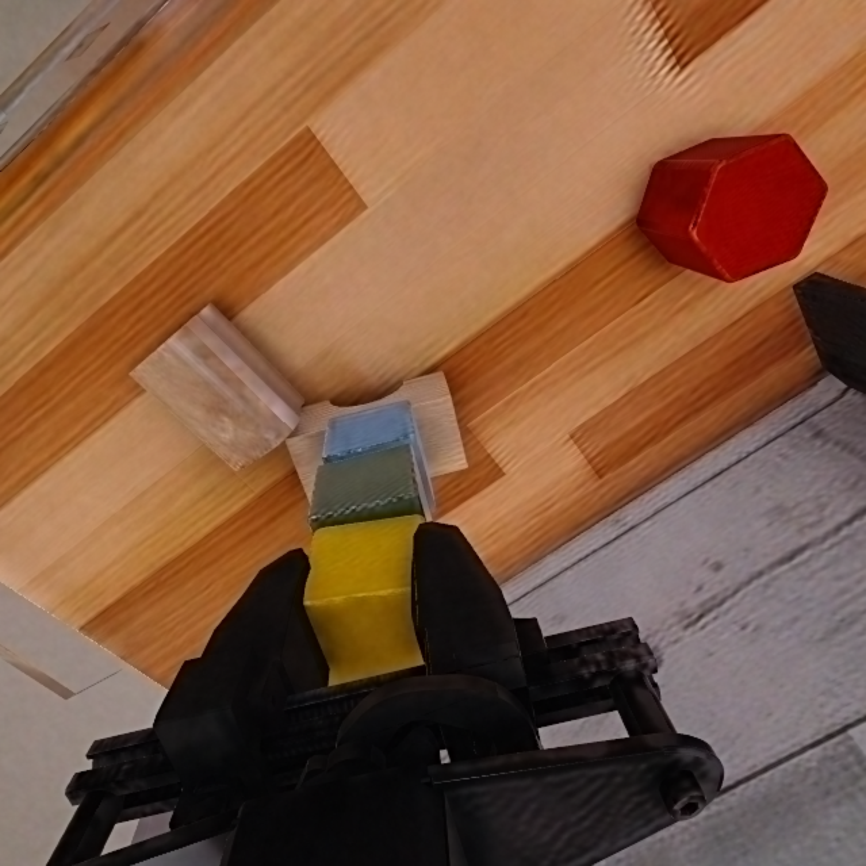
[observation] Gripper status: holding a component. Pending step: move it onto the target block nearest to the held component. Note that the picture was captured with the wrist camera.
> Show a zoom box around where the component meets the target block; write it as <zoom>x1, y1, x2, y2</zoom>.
<zoom>240, 420, 520, 700</zoom>
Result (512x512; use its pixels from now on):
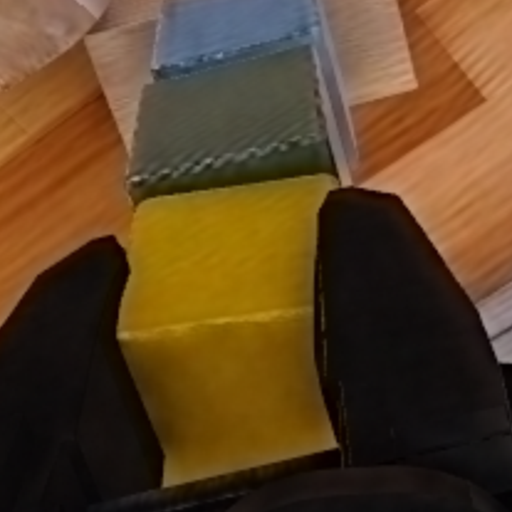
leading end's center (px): x=252, y=266
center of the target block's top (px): x=252, y=240
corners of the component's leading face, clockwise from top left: x=136, y=196, x=335, y=168, x=359, y=330, x=175, y=356
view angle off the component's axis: 38°
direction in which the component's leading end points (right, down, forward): [-0.07, -0.42, 0.91]
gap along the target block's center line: 1.2 mm
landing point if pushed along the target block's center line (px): x=252, y=260
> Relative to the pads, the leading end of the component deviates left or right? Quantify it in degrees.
0°
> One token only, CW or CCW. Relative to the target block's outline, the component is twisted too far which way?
CW
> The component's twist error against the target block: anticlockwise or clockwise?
The twist error is clockwise.
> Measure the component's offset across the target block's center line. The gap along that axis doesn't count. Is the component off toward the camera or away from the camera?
away from the camera
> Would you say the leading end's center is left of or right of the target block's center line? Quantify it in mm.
0.0 mm
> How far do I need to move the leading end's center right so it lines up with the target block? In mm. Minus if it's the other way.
0.0
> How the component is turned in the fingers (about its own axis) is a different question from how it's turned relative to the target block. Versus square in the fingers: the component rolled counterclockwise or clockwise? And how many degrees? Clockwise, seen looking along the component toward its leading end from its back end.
clockwise, 6°
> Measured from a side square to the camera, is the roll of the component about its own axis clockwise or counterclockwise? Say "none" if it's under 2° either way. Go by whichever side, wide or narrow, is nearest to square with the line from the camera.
counterclockwise
